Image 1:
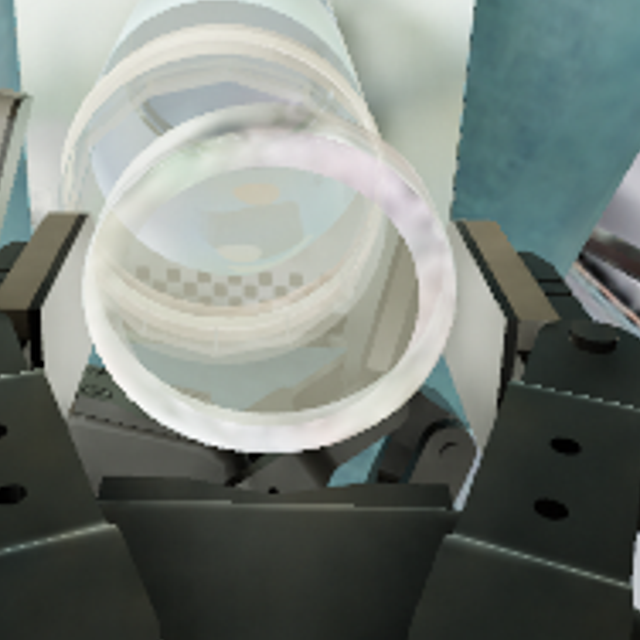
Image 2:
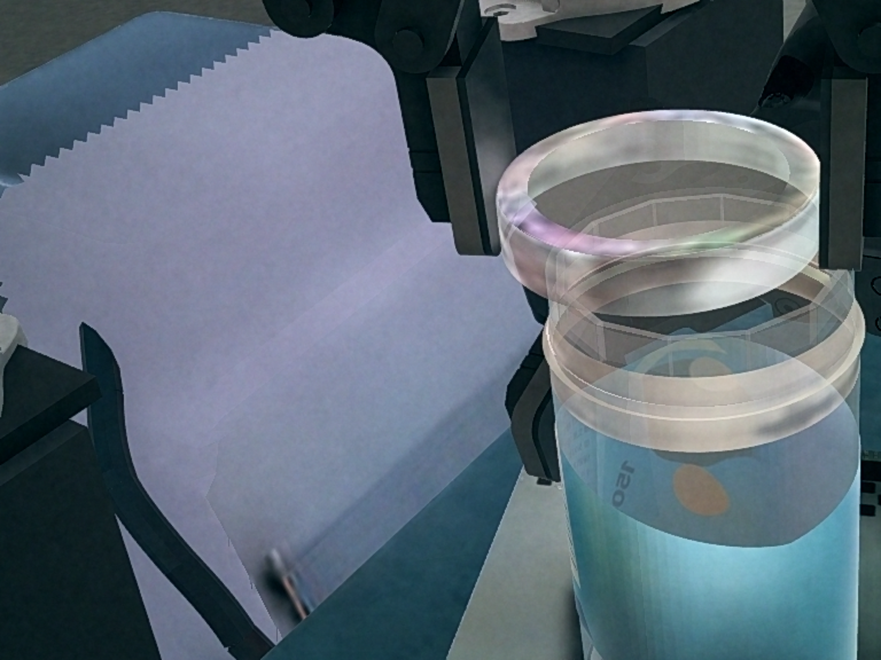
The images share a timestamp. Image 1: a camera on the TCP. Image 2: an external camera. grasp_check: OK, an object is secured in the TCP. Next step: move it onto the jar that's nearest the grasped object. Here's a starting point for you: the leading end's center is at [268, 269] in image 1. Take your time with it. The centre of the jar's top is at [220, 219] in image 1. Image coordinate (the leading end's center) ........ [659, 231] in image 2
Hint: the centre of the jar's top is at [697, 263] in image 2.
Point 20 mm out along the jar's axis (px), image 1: [216, 283]
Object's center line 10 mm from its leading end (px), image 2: [656, 180]
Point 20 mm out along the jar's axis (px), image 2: [691, 156]
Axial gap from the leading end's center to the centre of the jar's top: 1.5 mm
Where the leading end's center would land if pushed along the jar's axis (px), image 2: [660, 239]
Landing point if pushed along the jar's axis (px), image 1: [268, 265]
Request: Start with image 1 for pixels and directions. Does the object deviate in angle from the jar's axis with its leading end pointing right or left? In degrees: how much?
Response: 0 degrees
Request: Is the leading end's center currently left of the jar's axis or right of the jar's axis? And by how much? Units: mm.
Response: Right, 7.6 mm
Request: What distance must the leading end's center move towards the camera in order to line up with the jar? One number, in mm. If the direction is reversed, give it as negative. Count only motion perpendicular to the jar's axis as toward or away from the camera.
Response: 8.0
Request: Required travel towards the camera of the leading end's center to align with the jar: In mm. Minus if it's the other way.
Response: 8.0
